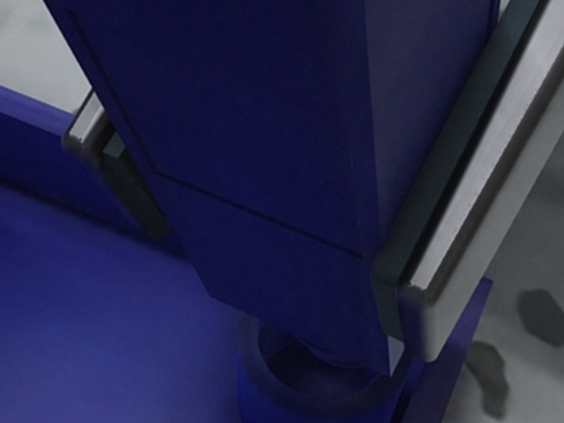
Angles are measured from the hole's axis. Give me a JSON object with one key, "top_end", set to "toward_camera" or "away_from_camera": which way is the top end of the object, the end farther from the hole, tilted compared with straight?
{"top_end": "toward_camera"}
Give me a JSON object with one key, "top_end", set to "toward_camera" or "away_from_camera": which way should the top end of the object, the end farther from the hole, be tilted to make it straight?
{"top_end": "away_from_camera"}
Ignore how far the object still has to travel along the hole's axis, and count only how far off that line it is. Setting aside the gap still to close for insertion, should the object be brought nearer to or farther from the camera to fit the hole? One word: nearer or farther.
nearer
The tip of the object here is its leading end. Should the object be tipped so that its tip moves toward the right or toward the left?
Its tip should move toward the left.
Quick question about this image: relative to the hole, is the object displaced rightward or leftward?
It's displaced rightward.
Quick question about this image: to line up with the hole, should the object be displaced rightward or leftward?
It should be displaced leftward.
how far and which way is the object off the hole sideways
4 mm right
